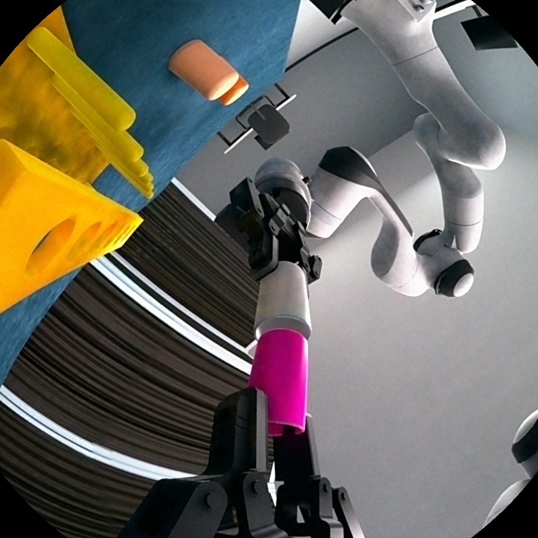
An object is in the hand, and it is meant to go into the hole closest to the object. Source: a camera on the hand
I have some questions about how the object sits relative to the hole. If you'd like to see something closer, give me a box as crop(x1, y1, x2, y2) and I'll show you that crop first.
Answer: crop(170, 250, 370, 450)
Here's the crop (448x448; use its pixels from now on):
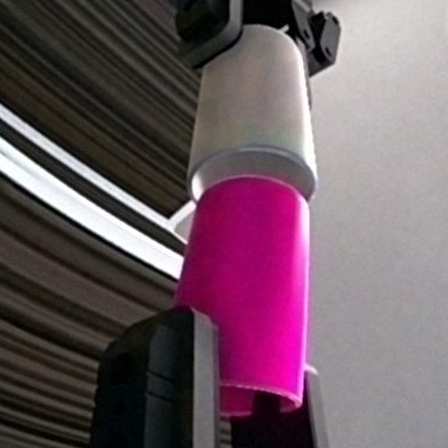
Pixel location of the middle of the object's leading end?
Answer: (253, 202)
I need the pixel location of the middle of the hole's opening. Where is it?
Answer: (251, 189)
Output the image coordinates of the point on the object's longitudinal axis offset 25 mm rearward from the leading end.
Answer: (245, 285)
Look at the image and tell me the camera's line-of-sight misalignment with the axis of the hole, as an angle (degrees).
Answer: 53.2
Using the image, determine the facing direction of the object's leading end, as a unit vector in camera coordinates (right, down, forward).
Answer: [0.11, -0.60, 0.79]
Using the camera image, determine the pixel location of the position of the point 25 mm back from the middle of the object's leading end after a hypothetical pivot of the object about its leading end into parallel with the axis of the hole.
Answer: (253, 285)
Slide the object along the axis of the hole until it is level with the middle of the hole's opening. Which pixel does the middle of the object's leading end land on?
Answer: (253, 186)
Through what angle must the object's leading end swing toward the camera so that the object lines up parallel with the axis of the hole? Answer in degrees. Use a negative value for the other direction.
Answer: -0.2
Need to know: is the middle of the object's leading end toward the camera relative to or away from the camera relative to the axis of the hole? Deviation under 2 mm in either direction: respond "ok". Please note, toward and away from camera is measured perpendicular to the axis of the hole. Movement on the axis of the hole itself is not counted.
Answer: ok
